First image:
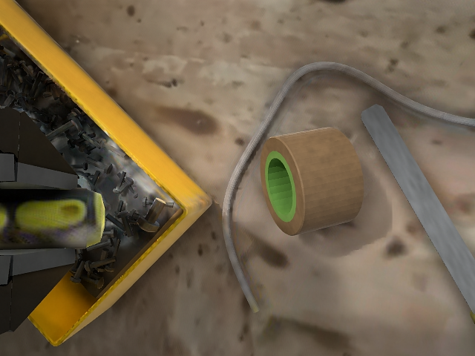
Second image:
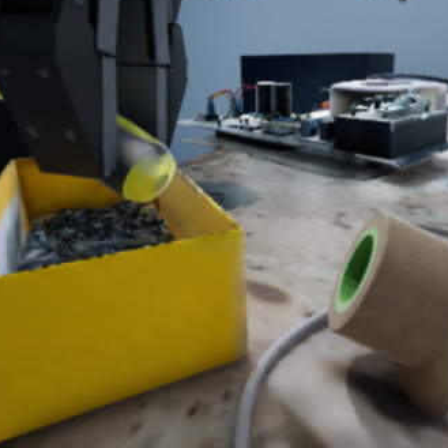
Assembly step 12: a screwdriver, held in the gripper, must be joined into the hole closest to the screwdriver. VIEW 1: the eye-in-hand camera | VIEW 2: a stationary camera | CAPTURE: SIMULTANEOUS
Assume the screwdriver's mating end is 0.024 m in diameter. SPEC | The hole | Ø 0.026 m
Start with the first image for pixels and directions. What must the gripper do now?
Tilt the screwdriver's tail end 11° toward the bottom of the picture and 4° away from the viewer, pivoting on its leading end. Shift the screwdriver 2 mm toward the bottom of the picture and 3 mm toward the viewer. Then push it straight in.
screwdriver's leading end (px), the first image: [104, 217]
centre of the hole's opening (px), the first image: [279, 186]
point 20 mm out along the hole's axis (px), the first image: [237, 195]
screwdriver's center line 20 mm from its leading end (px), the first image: [49, 218]
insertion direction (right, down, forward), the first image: [0.94, -0.19, 0.29]
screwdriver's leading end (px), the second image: [161, 182]
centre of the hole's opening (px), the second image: [355, 268]
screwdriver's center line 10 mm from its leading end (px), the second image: [139, 168]
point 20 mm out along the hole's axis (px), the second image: [304, 244]
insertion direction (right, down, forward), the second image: [0.90, 0.43, 0.01]
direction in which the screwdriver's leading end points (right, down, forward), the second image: [0.83, 0.53, -0.16]
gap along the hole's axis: 76 mm
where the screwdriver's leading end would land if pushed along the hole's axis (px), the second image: [351, 272]
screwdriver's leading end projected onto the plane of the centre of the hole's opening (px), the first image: [275, 182]
